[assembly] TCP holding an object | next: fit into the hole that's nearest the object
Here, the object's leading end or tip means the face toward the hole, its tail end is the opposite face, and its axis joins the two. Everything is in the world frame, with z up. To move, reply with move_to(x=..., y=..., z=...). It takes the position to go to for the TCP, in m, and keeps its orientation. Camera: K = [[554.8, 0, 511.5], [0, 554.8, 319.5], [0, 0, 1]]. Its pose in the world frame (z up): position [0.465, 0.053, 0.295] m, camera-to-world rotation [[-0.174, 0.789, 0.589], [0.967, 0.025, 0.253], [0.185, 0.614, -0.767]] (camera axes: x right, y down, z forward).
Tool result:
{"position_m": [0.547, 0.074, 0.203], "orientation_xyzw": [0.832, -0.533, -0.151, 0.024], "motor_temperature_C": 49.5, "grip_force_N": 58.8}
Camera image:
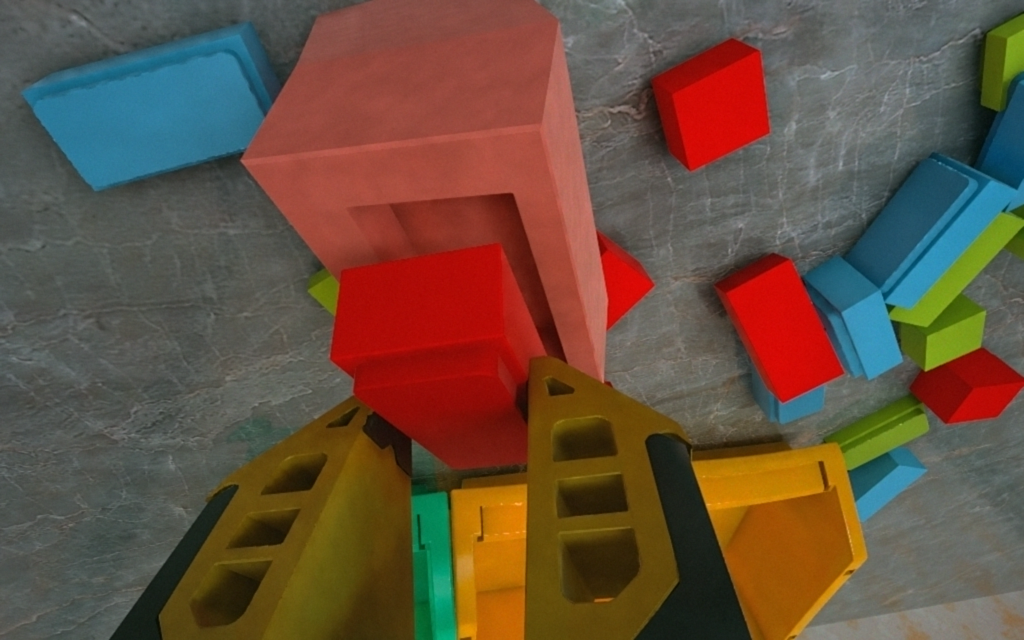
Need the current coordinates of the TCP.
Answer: [0.547, 0.074, 0.203]
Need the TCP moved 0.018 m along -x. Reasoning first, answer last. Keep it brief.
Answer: Now at [0.547, 0.074, 0.203]
Move by [-0.018, 0.000, 0.000]
x: 0.547 - 0.018 = 0.529
y: 0.074 + 0.000 = 0.074
z: 0.203 + 0.000 = 0.203
Answer: move_to(x=0.529, y=0.074, z=0.203)
